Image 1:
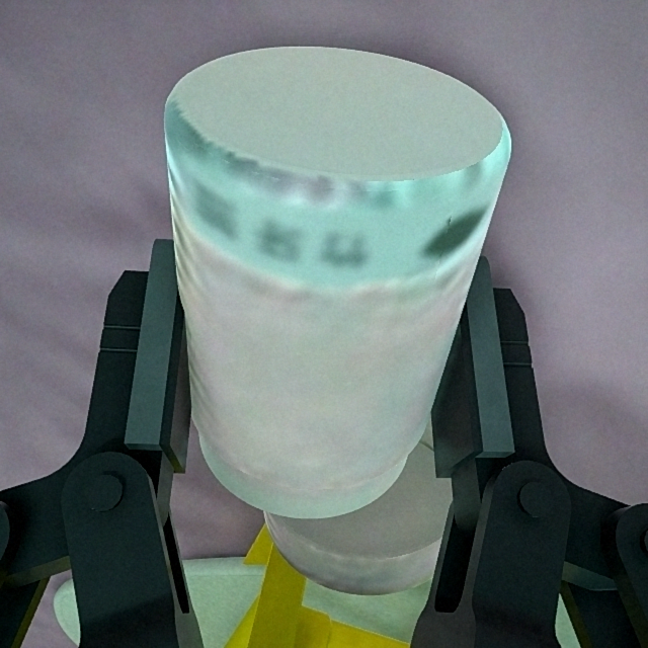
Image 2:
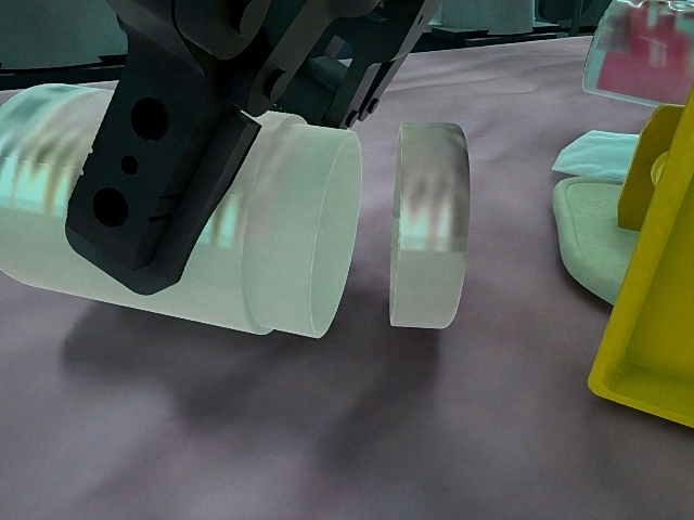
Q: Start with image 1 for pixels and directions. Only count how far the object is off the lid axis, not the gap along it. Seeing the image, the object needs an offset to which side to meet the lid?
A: The right

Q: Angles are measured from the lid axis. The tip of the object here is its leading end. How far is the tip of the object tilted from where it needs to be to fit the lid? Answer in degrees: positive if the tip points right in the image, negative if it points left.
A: -8°

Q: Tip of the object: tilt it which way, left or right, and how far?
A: 8° to the right

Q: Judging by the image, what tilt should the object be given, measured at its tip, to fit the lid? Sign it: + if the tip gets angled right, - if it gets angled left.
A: 8°

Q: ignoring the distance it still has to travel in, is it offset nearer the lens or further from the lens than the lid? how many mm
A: further from the lens, 0.8 mm

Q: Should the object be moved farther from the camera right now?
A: No

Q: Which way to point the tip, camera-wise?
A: Toward the camera.
